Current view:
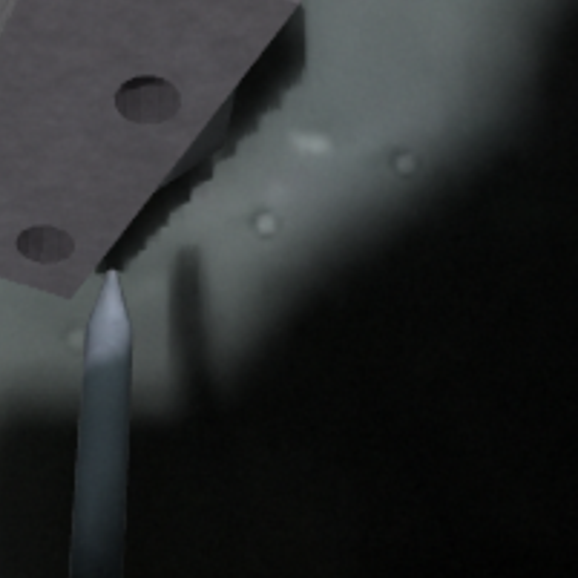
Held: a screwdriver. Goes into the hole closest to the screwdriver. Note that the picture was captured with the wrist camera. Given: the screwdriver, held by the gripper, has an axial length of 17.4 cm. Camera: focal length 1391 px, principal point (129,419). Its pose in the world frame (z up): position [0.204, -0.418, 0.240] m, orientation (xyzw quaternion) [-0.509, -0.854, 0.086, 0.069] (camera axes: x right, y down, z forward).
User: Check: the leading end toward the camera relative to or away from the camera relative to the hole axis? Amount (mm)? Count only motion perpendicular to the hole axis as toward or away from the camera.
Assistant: Toward, 0.7 mm

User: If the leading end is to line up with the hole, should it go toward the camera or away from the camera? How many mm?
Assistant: Away, 0.7 mm

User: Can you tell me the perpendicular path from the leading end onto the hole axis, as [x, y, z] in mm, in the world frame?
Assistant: [-1.2, 3.1, -0.6]

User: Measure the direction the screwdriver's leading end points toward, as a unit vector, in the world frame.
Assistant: [-0.84, -0.41, -0.35]

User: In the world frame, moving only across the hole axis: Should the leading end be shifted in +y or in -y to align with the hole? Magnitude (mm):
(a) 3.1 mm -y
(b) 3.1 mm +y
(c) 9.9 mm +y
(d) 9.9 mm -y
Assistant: b

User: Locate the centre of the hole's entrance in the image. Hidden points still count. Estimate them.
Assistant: (147,100)

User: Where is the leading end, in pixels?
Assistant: (112,272)

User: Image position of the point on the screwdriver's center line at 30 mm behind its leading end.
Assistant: (101,512)

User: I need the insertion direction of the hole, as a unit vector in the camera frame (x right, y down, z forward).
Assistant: [0.03, -0.84, 0.55]

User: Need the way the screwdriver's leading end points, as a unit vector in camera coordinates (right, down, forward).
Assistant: [0.03, -0.84, 0.55]

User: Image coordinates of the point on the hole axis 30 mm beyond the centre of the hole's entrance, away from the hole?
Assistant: (141,297)

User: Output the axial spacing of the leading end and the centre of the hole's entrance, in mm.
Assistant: 27.3 mm

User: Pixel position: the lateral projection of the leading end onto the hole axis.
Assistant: (142,278)

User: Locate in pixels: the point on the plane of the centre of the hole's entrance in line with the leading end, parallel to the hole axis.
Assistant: (120,95)

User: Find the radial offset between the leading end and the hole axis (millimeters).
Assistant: 3.4 mm
